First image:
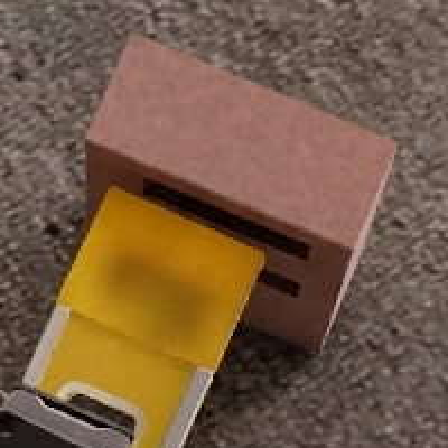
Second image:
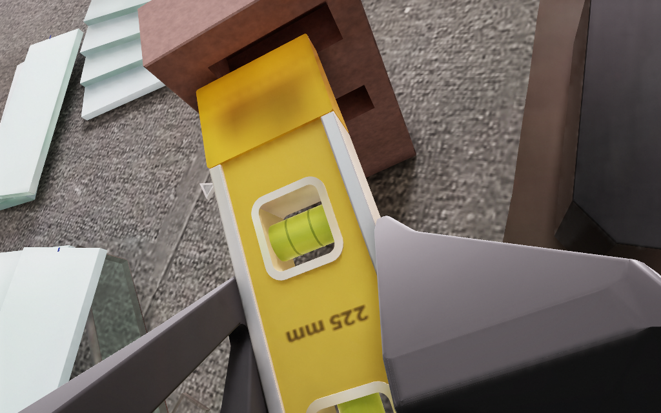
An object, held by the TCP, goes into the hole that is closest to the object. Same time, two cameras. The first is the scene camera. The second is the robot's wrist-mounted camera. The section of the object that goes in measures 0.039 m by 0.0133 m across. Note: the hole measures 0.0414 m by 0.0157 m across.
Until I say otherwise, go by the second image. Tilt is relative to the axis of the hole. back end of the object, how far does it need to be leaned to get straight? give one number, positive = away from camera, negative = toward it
-9°
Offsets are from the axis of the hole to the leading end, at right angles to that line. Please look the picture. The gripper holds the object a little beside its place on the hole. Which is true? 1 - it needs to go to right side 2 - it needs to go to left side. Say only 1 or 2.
1
